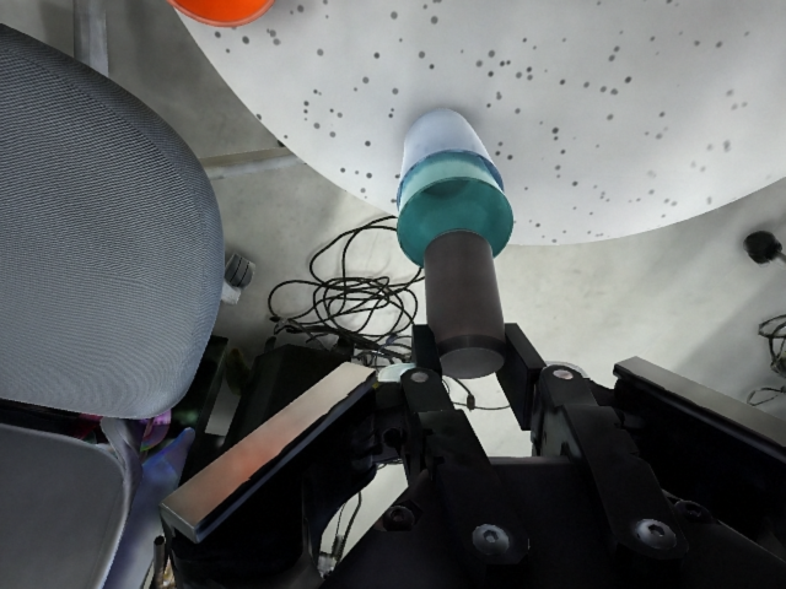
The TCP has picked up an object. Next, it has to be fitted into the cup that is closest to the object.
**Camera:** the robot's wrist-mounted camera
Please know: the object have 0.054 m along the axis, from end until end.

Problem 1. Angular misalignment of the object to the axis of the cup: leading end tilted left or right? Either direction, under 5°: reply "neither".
neither
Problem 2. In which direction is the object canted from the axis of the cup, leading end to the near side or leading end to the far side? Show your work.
If it were straight, the object would be seen about 36° from end-on
It's seen about 48° from end-on
Its tail end leans 48 - 36 = 12° to the far side, so its leading end points to the near side
Final answer: Near side
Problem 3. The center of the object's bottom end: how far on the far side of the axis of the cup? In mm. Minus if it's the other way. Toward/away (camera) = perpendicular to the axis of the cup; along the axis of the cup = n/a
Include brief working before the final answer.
Leading end at [456, 248], cup at [454, 229]
Gap along the axis ≈ 4.4 mm
Pushed straight in, it lands at [455, 242]
Its miss has a component of 12.7 px to the far side
Scale that way ≈ 1.99 px/mm
Offset = 12.7 / 1.99 = 6.4 mm
Final answer: +6.4
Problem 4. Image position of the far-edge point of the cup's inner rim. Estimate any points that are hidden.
[462, 271]
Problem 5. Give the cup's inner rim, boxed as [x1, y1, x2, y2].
[399, 179, 509, 272]
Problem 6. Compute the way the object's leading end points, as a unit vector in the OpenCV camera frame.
[0.00, -0.80, 0.60]
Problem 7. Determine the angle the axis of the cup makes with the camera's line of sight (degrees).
33°
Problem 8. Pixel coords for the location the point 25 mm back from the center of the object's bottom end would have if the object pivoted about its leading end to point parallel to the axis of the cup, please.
[464, 286]
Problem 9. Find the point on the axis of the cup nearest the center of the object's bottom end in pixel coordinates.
[455, 235]
